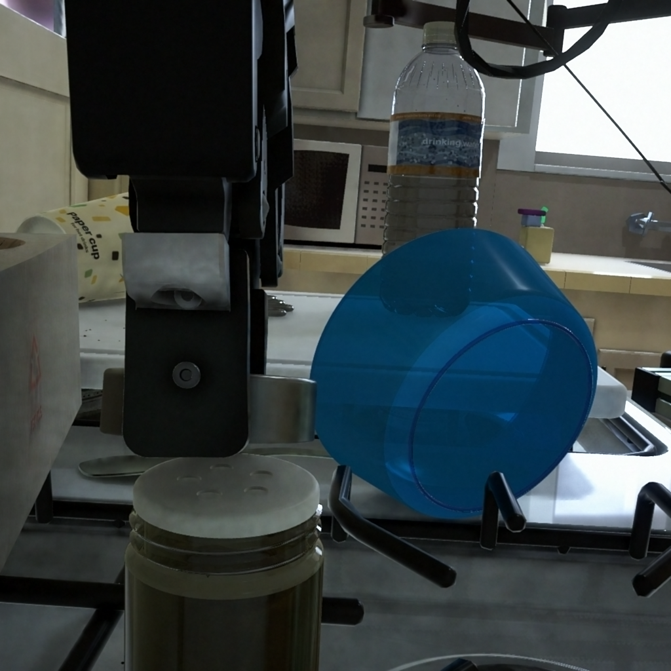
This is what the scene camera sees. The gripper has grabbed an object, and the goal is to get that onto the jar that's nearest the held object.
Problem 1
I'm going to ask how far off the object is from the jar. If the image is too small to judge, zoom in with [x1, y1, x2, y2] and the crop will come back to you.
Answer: [0, 271, 400, 671]
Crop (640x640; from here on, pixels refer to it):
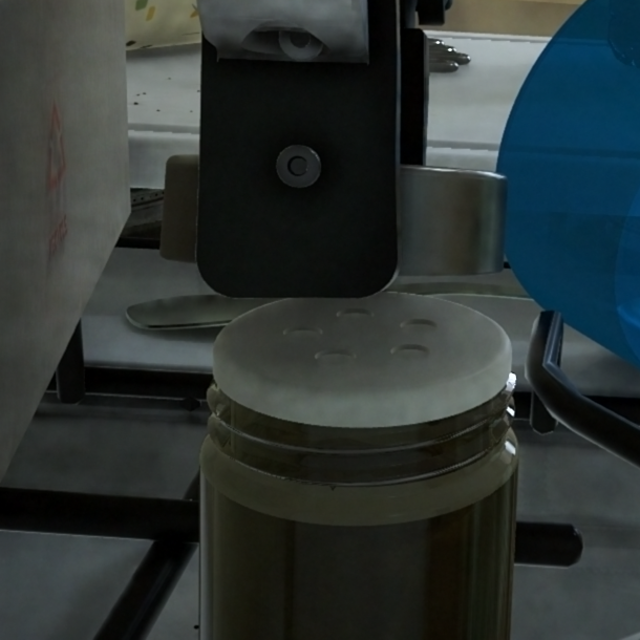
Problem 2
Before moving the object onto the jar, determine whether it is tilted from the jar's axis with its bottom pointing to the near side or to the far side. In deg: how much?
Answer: near side, 15 deg
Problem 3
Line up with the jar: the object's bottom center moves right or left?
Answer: right
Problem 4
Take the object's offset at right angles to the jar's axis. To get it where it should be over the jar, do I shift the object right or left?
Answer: right
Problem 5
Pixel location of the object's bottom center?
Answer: [334, 264]
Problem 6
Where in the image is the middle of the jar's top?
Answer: [365, 335]
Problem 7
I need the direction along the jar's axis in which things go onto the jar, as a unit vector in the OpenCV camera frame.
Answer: [-0.05, 0.98, 0.18]
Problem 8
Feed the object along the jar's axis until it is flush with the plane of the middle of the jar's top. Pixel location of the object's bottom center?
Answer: [333, 334]
